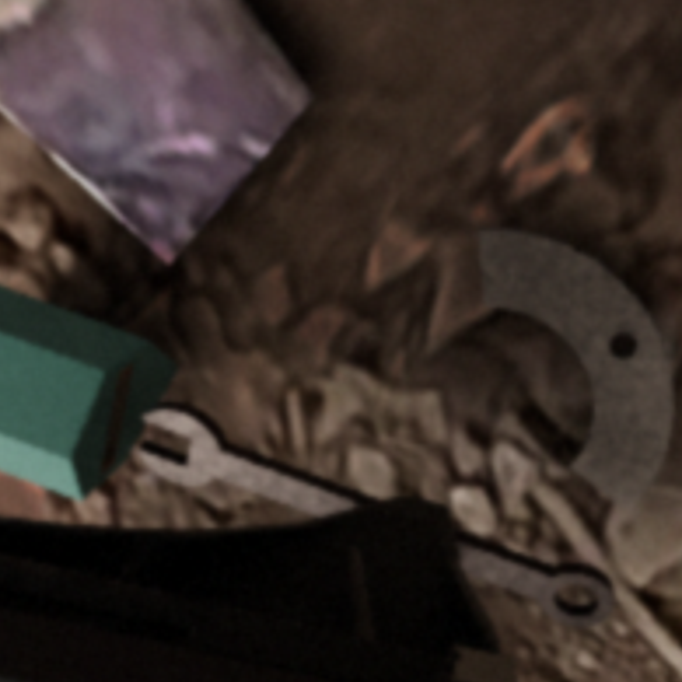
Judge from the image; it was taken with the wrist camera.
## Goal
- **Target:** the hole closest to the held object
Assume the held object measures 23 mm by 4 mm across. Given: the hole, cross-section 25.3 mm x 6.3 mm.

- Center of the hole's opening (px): (116, 420)
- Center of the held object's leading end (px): (143, 429)
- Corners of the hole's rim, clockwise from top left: (118, 381), (131, 371), (114, 457), (102, 468)
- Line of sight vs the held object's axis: 73 degrees
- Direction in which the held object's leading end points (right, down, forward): [-0.94, -0.35, 0.02]
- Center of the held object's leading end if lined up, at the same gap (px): (140, 429)
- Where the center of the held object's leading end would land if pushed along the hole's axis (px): (119, 420)
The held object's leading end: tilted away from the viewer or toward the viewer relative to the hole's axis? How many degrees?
0 degrees
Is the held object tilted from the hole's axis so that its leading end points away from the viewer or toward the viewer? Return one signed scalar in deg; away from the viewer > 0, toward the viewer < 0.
0
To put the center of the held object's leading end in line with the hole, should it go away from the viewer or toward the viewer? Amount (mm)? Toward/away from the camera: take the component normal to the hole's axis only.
Can't tell exactly from this view: somewhere between 9 mm toward and 2 mm away. I'd look again from closer, or from another side.
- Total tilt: 0 degrees
